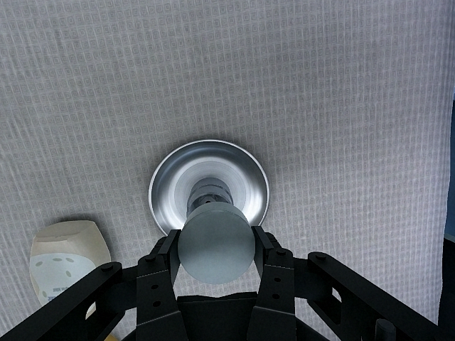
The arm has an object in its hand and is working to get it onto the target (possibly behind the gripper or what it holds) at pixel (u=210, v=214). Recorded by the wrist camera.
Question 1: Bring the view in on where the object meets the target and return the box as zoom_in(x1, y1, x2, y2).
zoom_in(150, 150, 290, 290)
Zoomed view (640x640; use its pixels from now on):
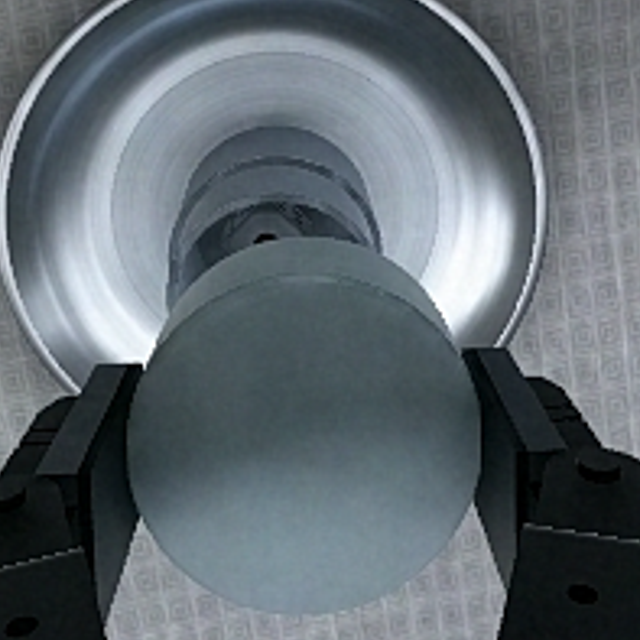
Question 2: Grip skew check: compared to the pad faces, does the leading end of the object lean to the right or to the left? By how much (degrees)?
0°
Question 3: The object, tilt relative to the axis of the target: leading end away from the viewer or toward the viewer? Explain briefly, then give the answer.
If it were straight, the object would be seen about 29° from end-on
It's seen about 23° from end-on
Its tail end leans 29 - 23 = 6° toward the viewer, so its leading end points away from the viewer
Answer: Away
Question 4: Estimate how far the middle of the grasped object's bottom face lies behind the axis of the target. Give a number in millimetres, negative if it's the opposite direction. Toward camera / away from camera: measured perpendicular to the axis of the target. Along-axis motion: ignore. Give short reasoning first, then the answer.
Leading end at (305, 387), target at (276, 297)
Gap along the axis ≈ 38.5 mm
Pushed straight on, it lands at (300, 293)
Its miss has a component of 3.0 px toward the viewer
Scale that way ≈ 4.52 px/mm
Offset = 3.0 / 4.52 = 0.7 mm
Answer: -0.7
